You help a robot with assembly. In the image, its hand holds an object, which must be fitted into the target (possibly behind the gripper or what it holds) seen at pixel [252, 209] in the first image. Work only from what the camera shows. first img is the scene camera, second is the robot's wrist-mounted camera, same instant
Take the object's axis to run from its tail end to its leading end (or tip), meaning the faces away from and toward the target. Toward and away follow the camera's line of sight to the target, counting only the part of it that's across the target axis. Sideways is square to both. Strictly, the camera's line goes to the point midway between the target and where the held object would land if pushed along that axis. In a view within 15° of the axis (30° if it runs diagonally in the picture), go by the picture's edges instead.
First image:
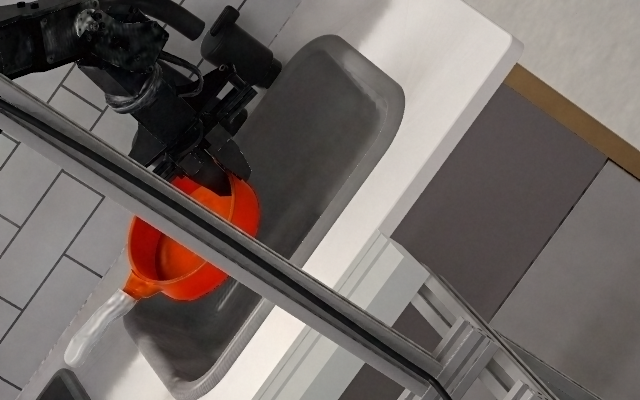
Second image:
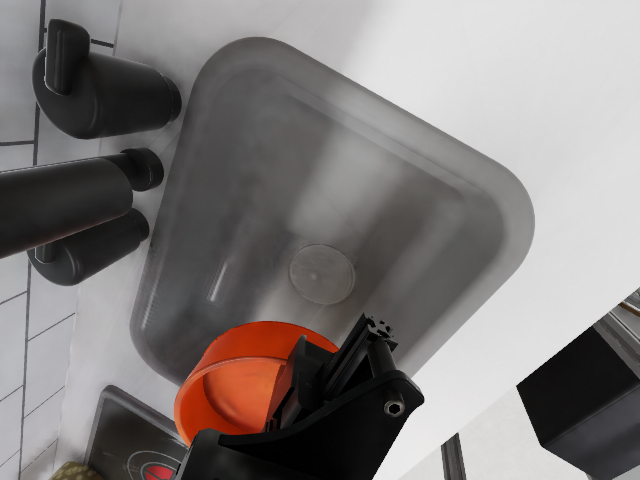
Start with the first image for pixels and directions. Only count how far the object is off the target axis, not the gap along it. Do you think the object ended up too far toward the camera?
Yes
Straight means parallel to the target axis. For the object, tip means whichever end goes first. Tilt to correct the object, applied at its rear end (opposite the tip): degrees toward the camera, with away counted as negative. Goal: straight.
-13°
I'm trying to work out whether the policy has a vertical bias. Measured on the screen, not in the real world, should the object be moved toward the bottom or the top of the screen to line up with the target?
Top
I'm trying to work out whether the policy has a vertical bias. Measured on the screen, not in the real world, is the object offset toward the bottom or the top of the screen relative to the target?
Bottom
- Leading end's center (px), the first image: (205, 238)
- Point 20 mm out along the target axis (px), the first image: (229, 194)
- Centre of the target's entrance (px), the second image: (280, 304)
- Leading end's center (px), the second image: (274, 384)
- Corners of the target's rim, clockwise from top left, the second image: (220, 36), (541, 218), (315, 462), (131, 352)
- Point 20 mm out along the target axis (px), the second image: (266, 324)
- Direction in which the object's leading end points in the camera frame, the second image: [0.02, -0.41, 0.91]
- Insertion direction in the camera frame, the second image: [0.24, -0.37, 0.90]
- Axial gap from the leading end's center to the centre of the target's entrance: 25 mm
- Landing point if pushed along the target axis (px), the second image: (289, 352)
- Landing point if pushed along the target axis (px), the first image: (235, 257)
